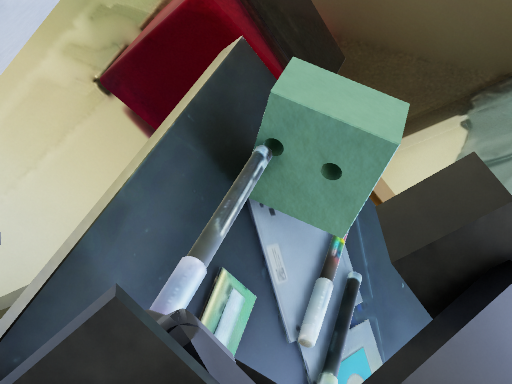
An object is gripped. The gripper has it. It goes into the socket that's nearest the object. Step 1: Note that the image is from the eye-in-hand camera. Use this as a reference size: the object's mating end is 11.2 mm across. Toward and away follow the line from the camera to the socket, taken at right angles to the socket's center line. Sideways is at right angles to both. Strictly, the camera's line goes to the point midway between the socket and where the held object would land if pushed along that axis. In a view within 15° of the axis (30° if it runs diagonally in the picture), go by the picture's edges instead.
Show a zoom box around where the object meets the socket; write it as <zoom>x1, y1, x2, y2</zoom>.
<zoom>220, 110, 320, 210</zoom>
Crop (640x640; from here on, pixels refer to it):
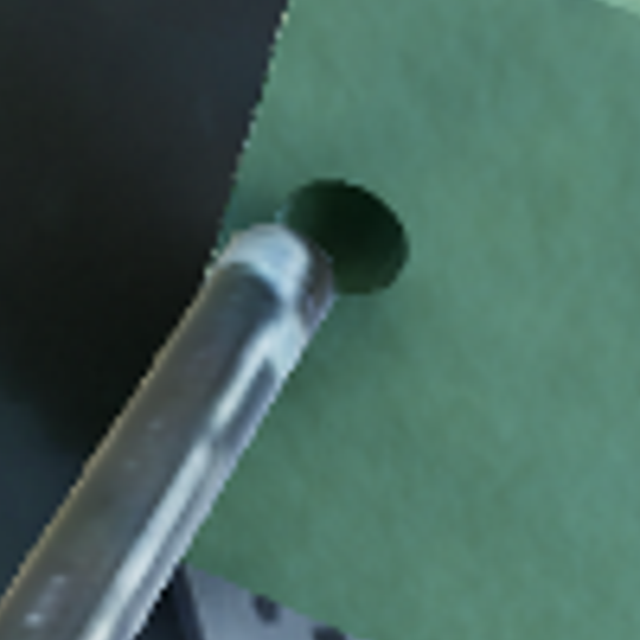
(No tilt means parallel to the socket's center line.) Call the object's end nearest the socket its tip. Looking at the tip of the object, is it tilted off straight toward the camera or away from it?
Away
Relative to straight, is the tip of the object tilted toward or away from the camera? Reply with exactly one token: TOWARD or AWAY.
AWAY
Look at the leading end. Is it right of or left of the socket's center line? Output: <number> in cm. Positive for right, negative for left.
-0.34
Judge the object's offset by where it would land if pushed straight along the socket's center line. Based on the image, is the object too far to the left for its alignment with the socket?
Yes
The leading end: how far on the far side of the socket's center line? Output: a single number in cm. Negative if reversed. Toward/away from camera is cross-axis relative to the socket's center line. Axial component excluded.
0.45
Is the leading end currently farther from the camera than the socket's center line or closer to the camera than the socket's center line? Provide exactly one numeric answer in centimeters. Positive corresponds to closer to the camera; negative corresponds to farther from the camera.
-0.45
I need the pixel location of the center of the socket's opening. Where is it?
(342, 238)
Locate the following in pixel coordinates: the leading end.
(281, 271)
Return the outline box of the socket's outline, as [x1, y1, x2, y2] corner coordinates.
[277, 180, 407, 294]
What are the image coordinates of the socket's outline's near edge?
(369, 190)
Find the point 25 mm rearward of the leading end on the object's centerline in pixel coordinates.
(186, 425)
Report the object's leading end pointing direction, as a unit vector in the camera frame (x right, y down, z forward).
[0.34, -0.60, 0.73]
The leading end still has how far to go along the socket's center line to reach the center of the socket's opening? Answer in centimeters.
0.31 cm
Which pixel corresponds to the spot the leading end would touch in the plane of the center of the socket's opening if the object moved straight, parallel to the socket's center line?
(292, 252)
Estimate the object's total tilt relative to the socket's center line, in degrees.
3.2
